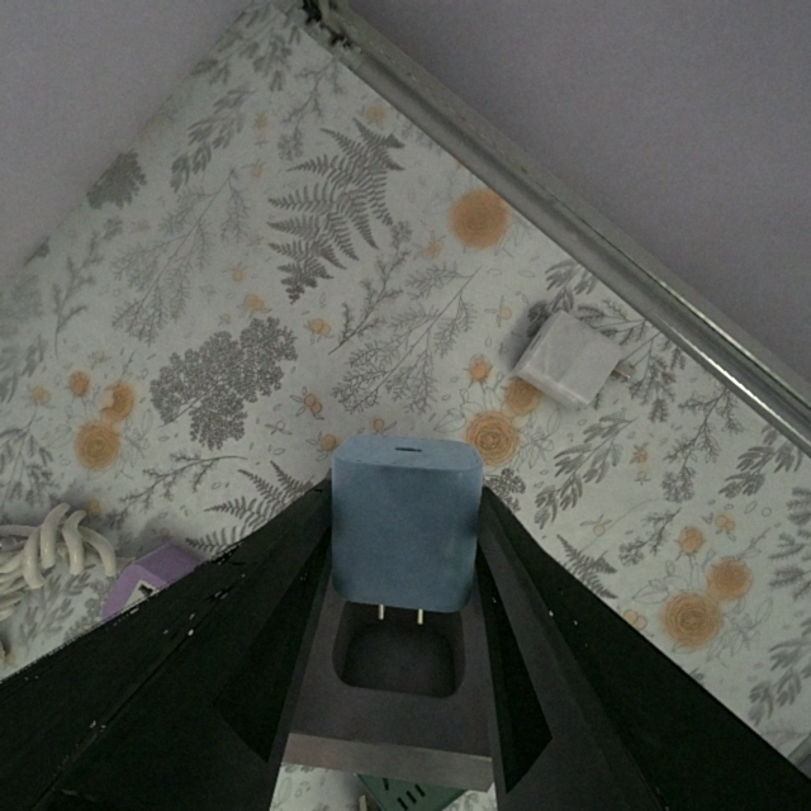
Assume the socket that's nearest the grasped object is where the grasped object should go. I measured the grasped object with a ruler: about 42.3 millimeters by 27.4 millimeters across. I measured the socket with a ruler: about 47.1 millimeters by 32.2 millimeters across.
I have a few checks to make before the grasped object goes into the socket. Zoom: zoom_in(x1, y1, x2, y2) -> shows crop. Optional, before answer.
zoom_in(150, 371, 590, 811)
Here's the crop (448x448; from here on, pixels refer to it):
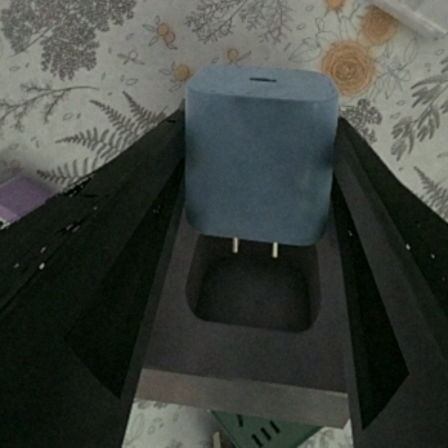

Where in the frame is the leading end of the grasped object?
(255, 247)

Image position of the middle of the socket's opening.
(254, 267)

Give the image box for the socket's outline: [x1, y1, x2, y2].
[185, 218, 321, 332]

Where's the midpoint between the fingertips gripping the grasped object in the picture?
(261, 128)

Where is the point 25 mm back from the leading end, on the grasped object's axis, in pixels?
(258, 178)

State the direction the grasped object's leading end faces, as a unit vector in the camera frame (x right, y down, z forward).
[-0.04, 0.98, 0.17]

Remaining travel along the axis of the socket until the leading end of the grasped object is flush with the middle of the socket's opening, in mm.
19.0 mm

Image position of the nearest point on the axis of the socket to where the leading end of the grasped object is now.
(255, 238)

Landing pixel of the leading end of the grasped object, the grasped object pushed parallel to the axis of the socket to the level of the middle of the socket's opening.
(254, 276)

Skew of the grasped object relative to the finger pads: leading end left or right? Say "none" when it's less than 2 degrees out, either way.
none

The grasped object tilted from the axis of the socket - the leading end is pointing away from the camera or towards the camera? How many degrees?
18 degrees towards

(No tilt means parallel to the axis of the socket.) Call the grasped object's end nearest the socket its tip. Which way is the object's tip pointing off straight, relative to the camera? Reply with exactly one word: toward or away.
toward

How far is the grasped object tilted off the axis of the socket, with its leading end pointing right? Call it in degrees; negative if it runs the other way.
-1

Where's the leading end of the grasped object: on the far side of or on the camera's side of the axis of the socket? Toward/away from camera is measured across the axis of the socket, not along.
camera's side

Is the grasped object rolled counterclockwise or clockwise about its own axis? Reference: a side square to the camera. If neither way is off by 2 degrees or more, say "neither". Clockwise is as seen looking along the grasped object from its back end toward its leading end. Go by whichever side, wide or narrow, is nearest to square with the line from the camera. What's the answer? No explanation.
clockwise
